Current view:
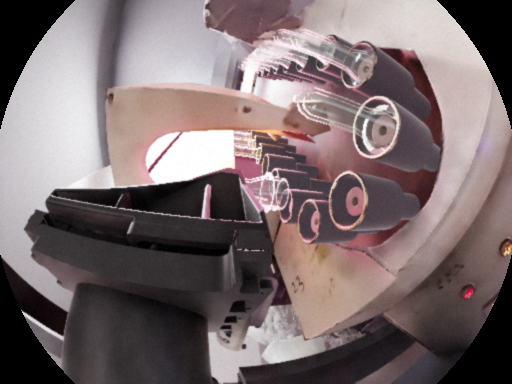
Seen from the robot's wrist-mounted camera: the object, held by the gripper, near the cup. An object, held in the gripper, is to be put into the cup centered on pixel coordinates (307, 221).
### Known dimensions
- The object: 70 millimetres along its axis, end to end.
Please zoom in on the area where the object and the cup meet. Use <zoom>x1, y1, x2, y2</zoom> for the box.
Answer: <zoom>230, 120, 380, 270</zoom>
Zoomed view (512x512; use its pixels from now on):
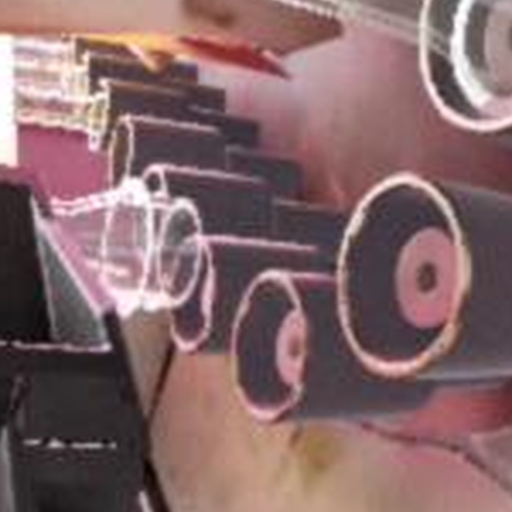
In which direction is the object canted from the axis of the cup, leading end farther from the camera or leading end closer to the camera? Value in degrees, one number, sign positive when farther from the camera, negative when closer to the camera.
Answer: +3
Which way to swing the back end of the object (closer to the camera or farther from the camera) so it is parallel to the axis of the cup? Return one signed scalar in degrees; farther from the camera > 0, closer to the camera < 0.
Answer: +3
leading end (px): [177, 253]
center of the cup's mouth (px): [264, 347]
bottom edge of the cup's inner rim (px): [258, 413]
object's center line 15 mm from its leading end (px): [115, 246]
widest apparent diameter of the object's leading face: 109 px
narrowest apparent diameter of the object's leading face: 43 px
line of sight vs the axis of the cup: 61°
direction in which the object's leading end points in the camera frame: [0.96, 0.10, 0.26]
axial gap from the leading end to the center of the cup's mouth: 27.6 mm
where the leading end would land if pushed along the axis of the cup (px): [281, 262]
